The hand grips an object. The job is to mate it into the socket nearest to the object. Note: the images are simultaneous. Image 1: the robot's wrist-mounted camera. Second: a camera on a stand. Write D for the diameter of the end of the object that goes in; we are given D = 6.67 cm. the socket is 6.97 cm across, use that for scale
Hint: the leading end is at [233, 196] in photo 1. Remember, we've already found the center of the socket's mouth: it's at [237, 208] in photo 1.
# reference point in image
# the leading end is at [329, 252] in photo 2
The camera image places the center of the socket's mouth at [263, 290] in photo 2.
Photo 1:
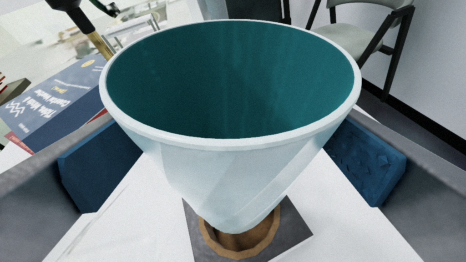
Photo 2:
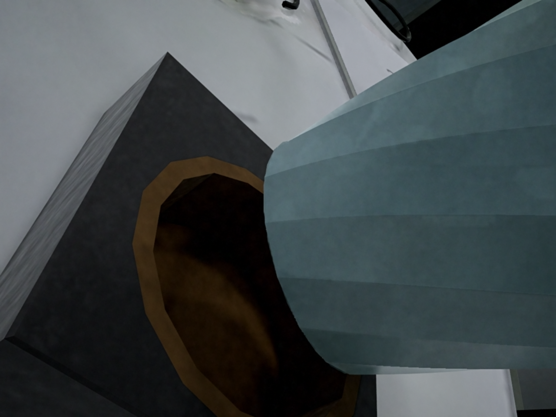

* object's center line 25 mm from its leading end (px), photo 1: [233, 184]
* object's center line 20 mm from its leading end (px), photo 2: [406, 229]
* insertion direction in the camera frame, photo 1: [0.23, 0.64, 0.73]
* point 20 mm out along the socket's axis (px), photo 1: [232, 200]
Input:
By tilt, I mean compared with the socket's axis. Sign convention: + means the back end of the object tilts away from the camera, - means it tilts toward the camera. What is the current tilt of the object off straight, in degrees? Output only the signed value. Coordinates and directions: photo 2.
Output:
+4
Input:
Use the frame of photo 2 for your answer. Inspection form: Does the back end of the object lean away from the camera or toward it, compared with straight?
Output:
The back end leans 4° away from the camera.
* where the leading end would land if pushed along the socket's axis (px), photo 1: [238, 204]
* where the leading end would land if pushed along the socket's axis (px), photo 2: [270, 286]
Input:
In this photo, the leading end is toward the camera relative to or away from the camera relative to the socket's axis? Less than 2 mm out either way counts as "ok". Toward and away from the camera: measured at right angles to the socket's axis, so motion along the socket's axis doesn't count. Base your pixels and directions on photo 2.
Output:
away
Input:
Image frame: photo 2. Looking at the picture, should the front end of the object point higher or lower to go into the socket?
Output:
lower
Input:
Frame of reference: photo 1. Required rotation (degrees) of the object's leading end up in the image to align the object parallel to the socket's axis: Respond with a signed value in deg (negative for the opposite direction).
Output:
2
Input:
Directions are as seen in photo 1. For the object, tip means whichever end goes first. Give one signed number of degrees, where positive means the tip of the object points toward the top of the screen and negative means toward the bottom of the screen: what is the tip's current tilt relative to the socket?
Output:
-2
